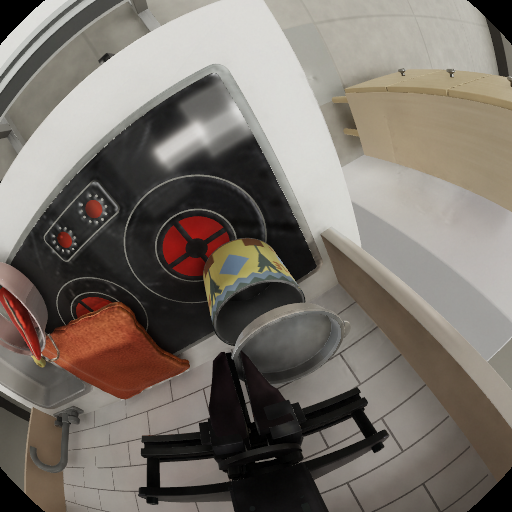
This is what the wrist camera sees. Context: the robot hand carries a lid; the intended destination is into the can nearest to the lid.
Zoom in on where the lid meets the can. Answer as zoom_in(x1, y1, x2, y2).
zoom_in(180, 250, 390, 460)
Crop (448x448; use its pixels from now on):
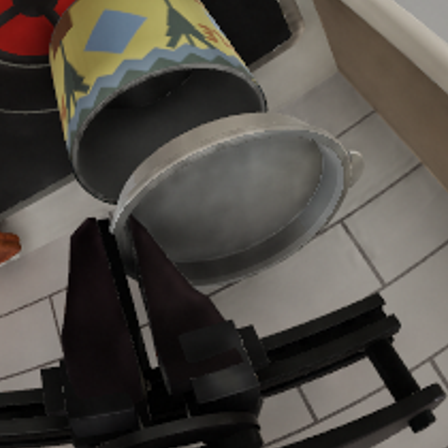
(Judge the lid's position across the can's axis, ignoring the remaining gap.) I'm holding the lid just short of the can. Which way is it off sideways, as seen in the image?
Right.
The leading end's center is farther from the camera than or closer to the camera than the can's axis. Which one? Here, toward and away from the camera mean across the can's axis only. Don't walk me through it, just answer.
closer
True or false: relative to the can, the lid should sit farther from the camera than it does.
True
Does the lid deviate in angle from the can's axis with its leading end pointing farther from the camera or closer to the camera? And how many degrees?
5 deg farther
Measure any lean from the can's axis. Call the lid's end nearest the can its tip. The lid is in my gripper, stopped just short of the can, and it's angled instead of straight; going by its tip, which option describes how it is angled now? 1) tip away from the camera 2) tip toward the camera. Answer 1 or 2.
1
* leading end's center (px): (225, 195)
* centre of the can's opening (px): (173, 145)
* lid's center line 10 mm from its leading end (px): (238, 224)
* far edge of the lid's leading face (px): (246, 244)
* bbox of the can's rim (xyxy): [78, 68, 261, 204]
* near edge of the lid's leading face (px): (196, 126)
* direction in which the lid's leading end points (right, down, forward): [-0.24, -0.47, 0.85]
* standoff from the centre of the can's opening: 26 mm
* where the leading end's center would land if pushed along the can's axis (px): (192, 128)
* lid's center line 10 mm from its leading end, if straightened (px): (240, 225)
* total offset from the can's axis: 8 mm
